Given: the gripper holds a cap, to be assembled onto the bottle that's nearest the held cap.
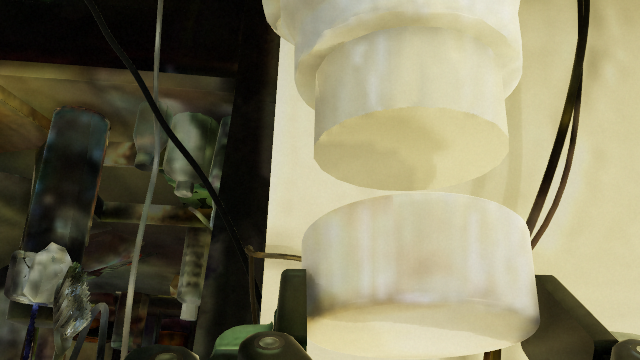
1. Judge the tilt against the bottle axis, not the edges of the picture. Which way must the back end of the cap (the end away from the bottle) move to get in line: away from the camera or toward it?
Away from the camera
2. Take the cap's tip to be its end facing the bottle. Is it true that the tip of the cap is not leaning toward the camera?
Yes
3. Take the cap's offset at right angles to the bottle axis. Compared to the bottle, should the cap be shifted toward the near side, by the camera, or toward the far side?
Toward the near side, 5 mm.
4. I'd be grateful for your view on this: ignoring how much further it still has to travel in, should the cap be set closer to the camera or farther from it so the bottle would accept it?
closer
